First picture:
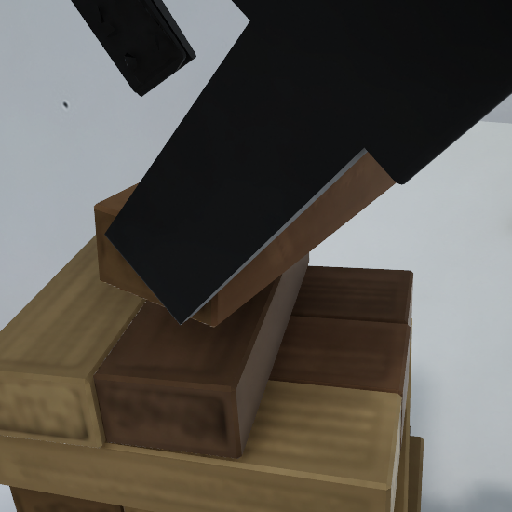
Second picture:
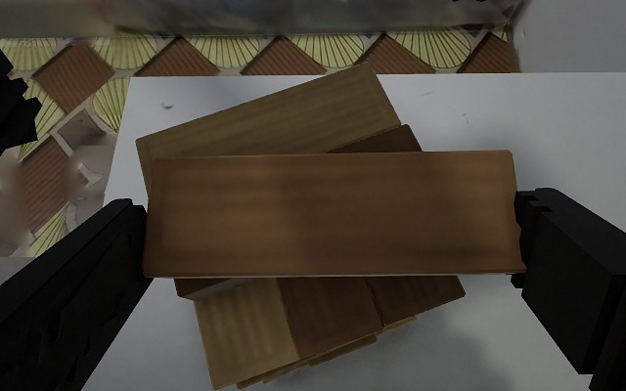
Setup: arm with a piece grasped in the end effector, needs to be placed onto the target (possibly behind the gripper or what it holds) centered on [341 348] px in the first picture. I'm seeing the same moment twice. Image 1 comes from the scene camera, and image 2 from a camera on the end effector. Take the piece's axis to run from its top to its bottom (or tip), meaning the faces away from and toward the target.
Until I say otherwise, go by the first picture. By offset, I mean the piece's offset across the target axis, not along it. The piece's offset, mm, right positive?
-11.4 mm
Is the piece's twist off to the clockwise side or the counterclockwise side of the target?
clockwise
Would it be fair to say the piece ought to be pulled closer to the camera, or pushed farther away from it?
pulled
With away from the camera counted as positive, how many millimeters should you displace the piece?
-7.2 mm
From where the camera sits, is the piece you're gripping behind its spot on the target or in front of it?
Behind
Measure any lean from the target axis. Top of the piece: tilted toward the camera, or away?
Toward
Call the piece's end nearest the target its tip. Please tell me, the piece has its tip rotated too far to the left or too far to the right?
Too far to the left.
